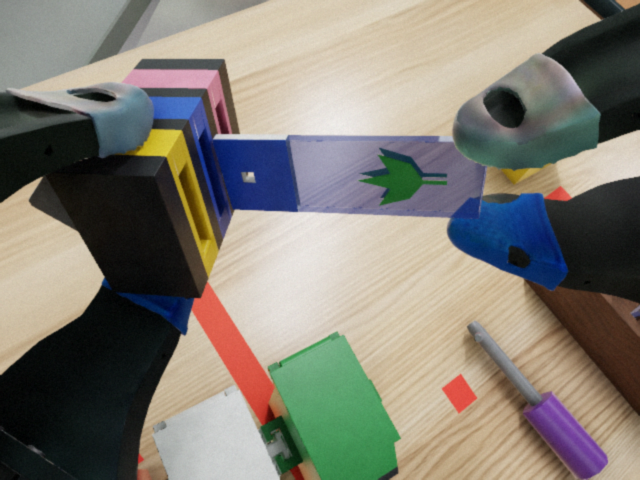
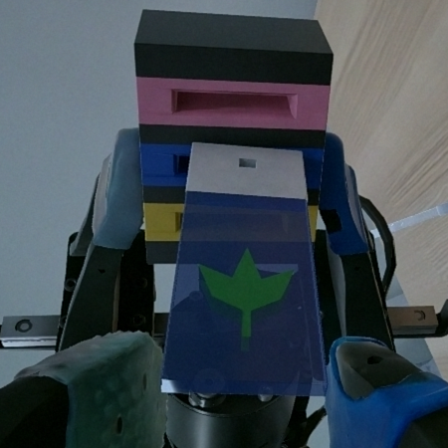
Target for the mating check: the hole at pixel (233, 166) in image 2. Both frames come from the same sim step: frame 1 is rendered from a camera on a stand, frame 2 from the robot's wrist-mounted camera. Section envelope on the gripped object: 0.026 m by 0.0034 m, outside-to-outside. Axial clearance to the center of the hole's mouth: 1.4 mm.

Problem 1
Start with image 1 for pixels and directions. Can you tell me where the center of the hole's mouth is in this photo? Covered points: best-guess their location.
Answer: (213, 175)
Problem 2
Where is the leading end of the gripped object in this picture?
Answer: (224, 173)
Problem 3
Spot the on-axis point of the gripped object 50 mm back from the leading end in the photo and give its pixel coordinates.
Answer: (388, 177)
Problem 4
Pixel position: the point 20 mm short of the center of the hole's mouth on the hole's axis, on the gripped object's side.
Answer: (279, 177)
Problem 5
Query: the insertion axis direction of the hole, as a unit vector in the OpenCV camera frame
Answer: [-0.99, -0.05, 0.14]
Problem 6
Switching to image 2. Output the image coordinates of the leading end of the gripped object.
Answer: (247, 152)
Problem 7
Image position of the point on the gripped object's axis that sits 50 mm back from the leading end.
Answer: (246, 283)
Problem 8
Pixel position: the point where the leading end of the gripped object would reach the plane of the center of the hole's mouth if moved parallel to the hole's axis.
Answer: (247, 149)
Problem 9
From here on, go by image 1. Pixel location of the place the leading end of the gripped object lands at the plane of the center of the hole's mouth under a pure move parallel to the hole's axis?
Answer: (219, 173)
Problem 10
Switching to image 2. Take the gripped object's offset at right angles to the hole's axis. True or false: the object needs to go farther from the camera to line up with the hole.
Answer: True
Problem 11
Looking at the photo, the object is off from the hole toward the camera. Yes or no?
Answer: Yes
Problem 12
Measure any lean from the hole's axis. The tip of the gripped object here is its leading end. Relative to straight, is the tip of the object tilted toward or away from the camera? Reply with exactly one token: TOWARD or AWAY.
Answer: TOWARD
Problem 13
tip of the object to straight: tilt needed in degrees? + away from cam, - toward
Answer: +3°
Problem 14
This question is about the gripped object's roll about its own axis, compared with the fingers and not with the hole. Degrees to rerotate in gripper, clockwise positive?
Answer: -7°
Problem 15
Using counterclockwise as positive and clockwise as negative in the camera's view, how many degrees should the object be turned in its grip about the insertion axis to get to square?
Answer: +7°
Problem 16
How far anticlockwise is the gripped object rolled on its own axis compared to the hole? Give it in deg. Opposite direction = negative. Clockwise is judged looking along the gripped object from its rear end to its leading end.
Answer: -2
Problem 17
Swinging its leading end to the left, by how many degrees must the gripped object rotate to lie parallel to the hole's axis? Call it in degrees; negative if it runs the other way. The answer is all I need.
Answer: 3
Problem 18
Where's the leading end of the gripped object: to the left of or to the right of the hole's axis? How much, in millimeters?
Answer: right, 4 mm
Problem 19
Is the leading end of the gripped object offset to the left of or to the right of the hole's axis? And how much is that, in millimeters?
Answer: right, 4 mm
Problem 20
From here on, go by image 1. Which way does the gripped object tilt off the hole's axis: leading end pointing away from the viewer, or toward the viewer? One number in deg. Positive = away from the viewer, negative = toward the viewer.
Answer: 4
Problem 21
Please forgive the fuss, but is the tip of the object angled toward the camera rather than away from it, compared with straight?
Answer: No
